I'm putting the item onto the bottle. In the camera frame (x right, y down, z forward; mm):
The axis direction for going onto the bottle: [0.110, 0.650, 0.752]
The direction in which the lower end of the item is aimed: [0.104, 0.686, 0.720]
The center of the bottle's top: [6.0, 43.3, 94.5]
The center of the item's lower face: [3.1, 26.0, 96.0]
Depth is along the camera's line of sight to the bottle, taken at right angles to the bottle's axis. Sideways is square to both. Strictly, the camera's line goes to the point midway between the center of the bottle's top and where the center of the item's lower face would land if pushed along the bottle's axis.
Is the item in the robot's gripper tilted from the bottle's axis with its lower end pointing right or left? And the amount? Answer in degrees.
1° left

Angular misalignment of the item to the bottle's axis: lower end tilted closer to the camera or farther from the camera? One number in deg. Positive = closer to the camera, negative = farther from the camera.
+3

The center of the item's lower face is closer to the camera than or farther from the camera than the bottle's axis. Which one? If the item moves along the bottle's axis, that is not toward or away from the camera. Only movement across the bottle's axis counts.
Farther
